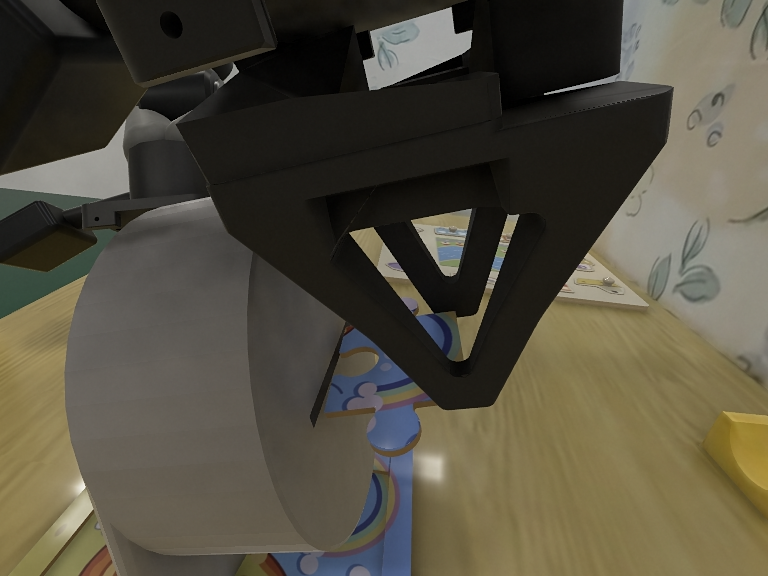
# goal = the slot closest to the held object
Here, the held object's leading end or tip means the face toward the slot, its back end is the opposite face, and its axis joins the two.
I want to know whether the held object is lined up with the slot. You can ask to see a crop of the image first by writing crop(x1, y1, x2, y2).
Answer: crop(140, 176, 540, 576)
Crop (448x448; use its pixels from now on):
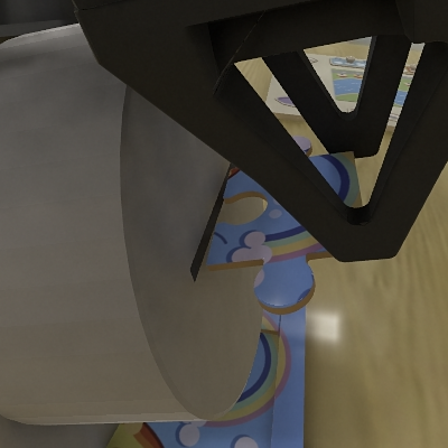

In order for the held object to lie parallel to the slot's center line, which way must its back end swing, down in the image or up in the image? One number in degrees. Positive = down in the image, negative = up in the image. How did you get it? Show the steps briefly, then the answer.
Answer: Leading end at (220, 213)
30 mm back along its center line: (318, 199)
If it were straight, that would be at (318, 201)
The difference has a component of 2.3 px up in the image
At about 3.49 px/mm, that's 2.3 / 3.49 = 0.7 mm
Its back end leans asin(0.7 / 30) = 1° that way, so its leading end points down in the image
Answer: 1

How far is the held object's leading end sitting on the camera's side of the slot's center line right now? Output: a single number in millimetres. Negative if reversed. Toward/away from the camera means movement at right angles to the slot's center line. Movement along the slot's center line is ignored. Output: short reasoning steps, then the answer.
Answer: Leading end at (220, 213), slot at (222, 194)
Gap along the axis ≈ 2.2 mm
Pushed straight in, it lands at (213, 214)
Its miss has a component of 10.6 px towards the camera
Scale that way ≈ 1.0 px/mm
Offset = 10.6 / 1.0 = 10.6 mm
Answer: 10.6

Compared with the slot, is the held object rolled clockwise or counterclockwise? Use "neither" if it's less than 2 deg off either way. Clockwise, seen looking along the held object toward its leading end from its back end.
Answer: Counterclockwise

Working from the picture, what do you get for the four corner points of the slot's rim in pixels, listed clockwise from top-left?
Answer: (239, 138), (242, 148), (194, 283), (189, 269)

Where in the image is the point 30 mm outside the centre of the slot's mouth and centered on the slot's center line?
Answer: (312, 183)

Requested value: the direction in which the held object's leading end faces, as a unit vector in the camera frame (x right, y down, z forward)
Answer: [-0.97, 0.17, 0.17]
